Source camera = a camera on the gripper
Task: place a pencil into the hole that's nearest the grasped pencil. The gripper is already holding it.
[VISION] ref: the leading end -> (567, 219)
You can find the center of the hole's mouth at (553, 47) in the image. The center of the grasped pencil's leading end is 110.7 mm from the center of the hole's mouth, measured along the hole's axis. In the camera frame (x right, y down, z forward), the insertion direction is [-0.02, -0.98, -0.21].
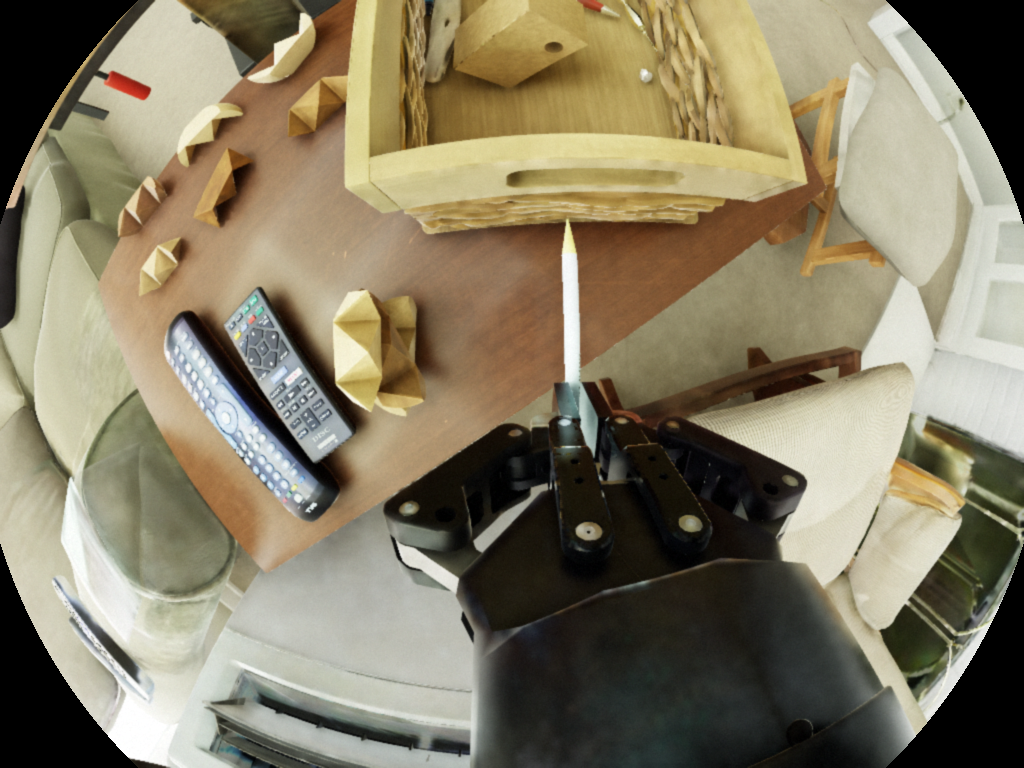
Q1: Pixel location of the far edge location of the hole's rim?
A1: (554, 52)
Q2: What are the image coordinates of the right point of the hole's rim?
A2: (563, 47)
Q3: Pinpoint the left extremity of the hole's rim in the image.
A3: (544, 47)
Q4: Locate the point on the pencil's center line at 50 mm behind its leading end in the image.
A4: (571, 317)
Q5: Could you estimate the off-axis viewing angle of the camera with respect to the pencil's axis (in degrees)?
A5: 69.7 deg
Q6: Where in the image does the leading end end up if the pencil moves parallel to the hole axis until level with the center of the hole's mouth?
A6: (557, 47)
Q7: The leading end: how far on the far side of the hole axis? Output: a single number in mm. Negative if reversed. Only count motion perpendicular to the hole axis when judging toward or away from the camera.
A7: 0
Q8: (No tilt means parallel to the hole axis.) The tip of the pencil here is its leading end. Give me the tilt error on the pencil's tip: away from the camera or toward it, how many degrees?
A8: Away from the camera, 7.0°
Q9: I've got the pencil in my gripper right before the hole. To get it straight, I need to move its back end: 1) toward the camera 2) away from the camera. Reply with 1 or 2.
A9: 2
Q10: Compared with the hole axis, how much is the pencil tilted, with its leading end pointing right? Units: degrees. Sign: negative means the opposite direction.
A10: -1.2
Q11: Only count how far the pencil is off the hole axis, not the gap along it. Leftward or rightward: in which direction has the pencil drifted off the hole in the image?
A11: Rightward
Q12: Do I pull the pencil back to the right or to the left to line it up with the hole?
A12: left
